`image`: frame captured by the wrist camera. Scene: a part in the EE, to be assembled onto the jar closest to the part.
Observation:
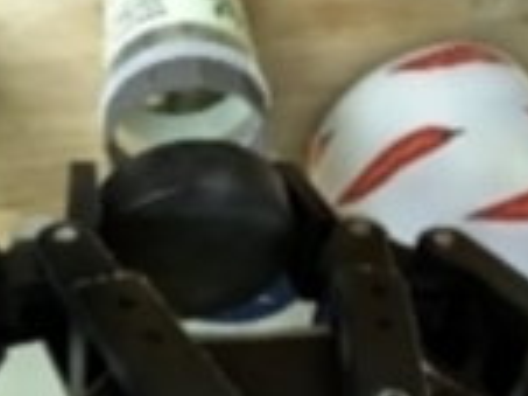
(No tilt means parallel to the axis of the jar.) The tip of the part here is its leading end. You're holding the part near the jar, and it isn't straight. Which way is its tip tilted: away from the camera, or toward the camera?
away
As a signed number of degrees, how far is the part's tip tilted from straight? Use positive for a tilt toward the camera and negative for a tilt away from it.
-4°
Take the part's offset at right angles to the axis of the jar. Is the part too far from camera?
Yes
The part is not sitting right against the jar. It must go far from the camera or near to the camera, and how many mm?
Near to the camera, by 8.8 mm.
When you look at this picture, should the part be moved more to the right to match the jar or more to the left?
right
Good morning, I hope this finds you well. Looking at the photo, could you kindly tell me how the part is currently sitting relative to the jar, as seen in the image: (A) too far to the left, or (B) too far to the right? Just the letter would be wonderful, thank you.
A
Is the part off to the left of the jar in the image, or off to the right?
It's off to the left.
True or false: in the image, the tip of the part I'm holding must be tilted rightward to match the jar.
True
